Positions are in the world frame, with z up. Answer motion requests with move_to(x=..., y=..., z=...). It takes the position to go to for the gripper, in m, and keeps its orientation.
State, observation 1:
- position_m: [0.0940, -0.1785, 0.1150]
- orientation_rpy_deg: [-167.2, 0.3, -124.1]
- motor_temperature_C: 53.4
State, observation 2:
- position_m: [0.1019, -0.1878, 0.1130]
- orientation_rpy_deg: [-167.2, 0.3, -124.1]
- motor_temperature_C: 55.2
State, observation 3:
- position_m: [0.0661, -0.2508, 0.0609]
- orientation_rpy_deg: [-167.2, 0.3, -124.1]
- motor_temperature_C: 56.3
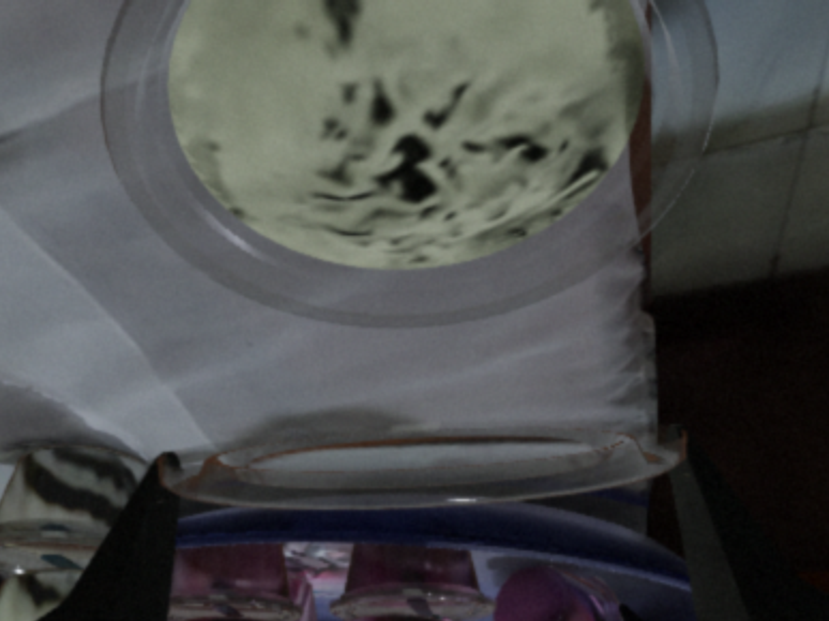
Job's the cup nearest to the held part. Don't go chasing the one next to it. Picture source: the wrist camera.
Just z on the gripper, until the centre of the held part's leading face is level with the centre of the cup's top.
move_to(x=0.0661, y=-0.2508, z=0.0354)

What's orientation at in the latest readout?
[-167.2, 0.3, -124.1]
